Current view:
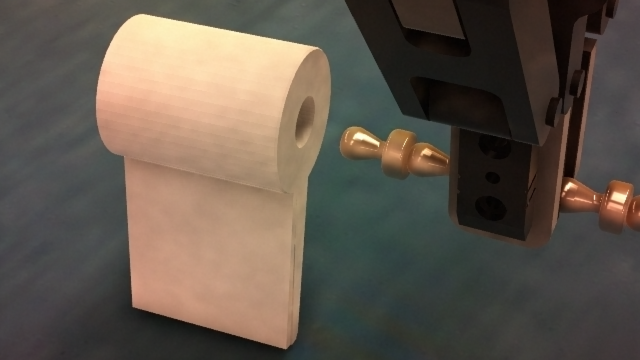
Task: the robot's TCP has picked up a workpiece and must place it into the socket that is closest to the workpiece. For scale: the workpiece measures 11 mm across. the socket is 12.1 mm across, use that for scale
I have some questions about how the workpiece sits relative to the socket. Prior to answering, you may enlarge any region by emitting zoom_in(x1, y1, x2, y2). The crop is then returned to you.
zoom_in(200, 0, 450, 250)
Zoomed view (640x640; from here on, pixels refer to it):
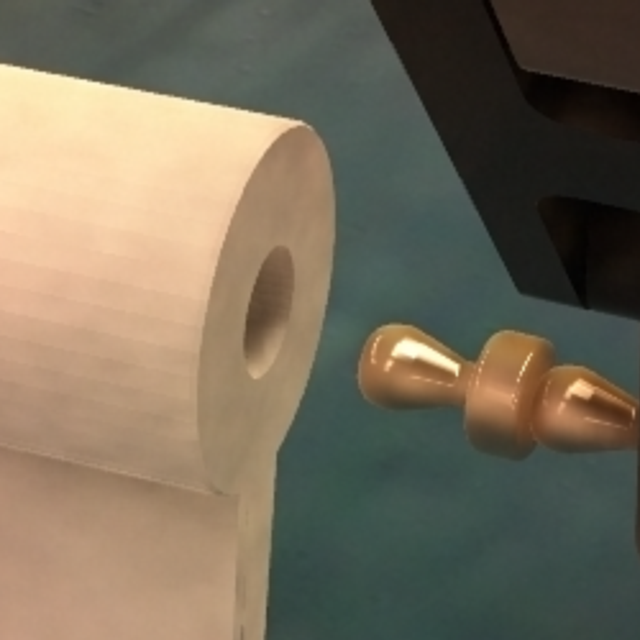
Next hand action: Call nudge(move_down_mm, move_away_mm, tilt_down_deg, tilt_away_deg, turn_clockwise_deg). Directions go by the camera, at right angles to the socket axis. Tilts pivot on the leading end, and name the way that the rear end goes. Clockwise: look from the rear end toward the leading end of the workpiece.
nudge(-2.5, -0.1, -2, 3, 0)
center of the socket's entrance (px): (269, 311)
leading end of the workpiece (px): (367, 360)
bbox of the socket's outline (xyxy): [243, 244, 293, 377]
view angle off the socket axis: 72°
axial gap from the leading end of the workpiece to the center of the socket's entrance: 10 mm
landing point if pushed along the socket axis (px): (264, 338)
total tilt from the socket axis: 3°
